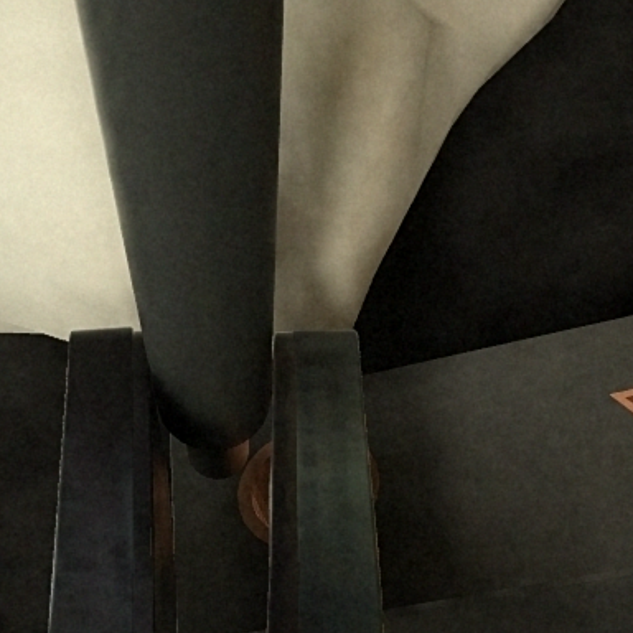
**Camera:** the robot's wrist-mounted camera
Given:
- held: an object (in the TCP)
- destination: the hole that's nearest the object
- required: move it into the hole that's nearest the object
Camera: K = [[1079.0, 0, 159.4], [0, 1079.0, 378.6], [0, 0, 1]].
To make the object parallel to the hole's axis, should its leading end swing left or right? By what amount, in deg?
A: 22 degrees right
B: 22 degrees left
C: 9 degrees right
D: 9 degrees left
C
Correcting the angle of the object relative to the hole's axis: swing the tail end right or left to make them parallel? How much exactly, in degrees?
9 degrees left
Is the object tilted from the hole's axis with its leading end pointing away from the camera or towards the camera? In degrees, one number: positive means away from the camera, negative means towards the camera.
18
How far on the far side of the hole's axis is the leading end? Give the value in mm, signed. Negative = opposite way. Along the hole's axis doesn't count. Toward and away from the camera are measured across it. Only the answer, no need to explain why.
5.6
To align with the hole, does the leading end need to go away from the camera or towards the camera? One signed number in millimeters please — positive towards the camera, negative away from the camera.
5.6
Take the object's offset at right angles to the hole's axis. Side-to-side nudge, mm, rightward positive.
6.3 mm
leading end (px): [217, 450]
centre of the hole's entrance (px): [307, 486]
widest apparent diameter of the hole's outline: 116 px
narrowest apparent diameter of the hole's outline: 96 px
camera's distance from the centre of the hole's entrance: 10.7 cm
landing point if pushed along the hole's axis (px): [229, 471]
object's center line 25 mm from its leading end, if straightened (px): [130, 284]
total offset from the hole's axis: 8.5 mm
